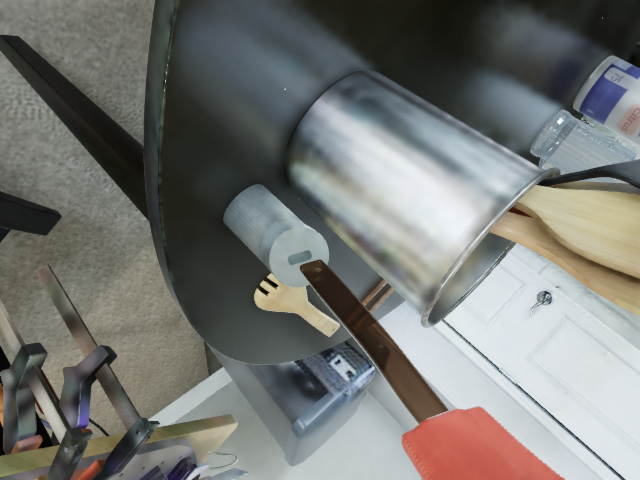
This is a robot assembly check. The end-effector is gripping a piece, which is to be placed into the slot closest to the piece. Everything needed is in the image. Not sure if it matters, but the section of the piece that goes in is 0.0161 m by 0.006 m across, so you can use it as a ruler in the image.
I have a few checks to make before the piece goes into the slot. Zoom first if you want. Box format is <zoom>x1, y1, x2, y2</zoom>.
<zoom>250, 210, 350, 310</zoom>
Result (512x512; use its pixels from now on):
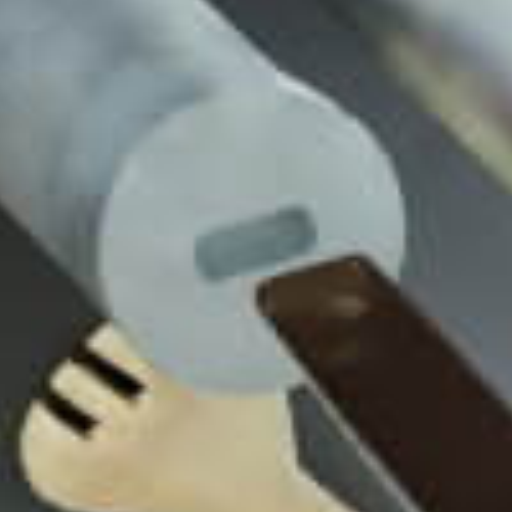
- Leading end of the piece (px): (310, 282)
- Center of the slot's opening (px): (254, 243)
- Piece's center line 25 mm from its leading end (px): (364, 344)
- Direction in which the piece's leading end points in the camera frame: [-0.27, -0.25, 0.93]
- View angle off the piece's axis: 23 degrees
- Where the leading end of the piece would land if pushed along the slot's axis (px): (284, 259)
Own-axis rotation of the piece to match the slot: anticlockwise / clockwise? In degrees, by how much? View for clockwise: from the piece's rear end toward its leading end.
0 degrees
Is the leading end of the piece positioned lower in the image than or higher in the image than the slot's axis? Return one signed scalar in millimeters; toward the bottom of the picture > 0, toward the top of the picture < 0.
2.5
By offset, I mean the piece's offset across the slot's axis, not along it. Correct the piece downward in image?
No
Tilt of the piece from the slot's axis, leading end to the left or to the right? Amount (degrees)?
Right, 2 degrees
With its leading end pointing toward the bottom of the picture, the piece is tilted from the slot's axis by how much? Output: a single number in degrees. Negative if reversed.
-2
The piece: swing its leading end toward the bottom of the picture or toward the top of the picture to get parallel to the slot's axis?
Down
